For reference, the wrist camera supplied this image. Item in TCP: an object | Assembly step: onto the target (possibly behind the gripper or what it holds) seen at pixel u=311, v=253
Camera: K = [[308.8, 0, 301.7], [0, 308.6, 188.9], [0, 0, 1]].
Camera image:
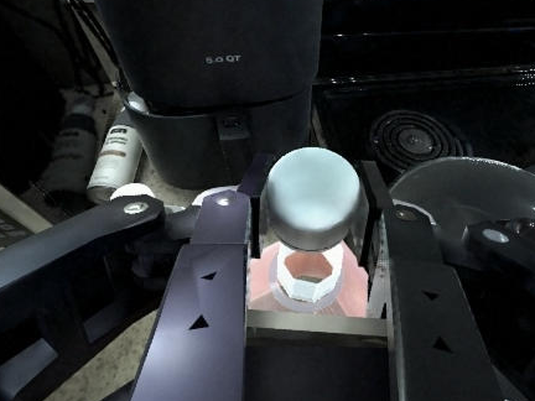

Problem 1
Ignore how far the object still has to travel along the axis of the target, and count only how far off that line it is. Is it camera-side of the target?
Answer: No.
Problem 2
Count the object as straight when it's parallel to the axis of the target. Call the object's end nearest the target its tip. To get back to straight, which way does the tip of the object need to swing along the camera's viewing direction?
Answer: Toward the camera
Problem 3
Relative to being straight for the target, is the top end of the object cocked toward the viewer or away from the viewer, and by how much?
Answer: Toward the viewer, 10°
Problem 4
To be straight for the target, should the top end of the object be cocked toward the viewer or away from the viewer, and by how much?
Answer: Away from the viewer, 10°
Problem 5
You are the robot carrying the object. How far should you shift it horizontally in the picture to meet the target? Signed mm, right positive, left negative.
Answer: +3 mm
